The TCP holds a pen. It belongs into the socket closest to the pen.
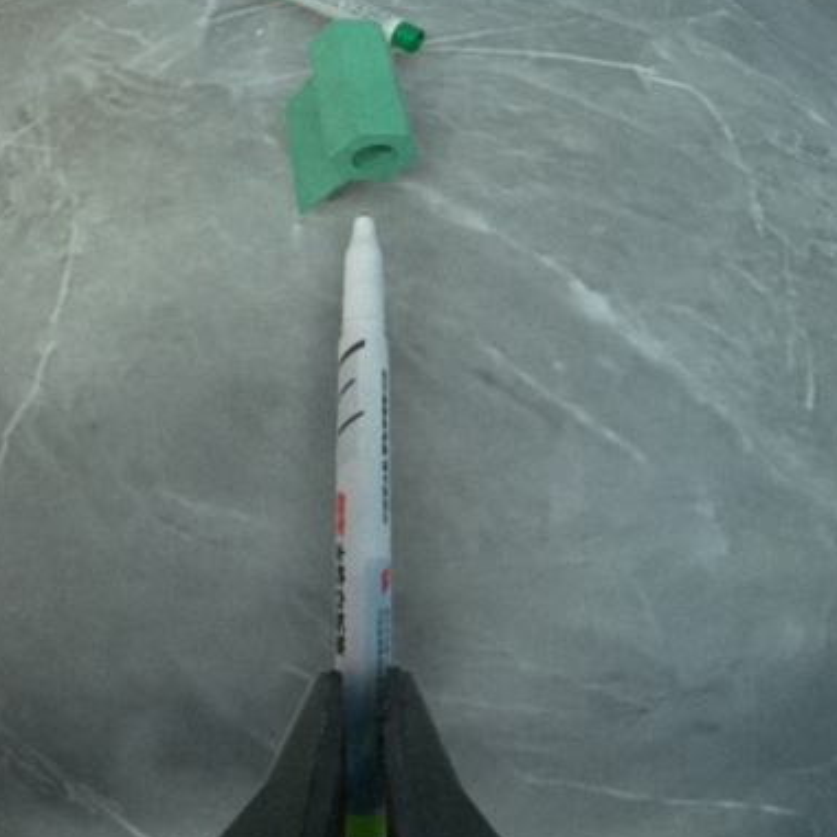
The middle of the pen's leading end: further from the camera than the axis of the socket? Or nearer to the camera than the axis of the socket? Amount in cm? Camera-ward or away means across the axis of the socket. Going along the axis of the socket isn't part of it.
0.1 cm nearer
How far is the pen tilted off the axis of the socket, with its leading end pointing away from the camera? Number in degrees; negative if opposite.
8.3
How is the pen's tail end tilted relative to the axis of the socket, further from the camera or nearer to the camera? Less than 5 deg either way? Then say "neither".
nearer
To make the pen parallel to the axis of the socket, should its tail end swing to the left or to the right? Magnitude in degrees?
8.5 deg right
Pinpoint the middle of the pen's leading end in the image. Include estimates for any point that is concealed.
(364, 213)
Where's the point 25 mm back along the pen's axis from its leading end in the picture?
(363, 309)
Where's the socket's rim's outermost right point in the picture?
(397, 154)
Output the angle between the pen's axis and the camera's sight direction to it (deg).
53.3
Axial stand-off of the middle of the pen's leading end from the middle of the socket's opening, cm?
1.6 cm
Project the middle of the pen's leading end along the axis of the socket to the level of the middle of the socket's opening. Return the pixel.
(353, 158)
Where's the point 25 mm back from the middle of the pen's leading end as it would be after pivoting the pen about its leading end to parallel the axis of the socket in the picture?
(382, 313)
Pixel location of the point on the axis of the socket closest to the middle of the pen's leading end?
(386, 212)
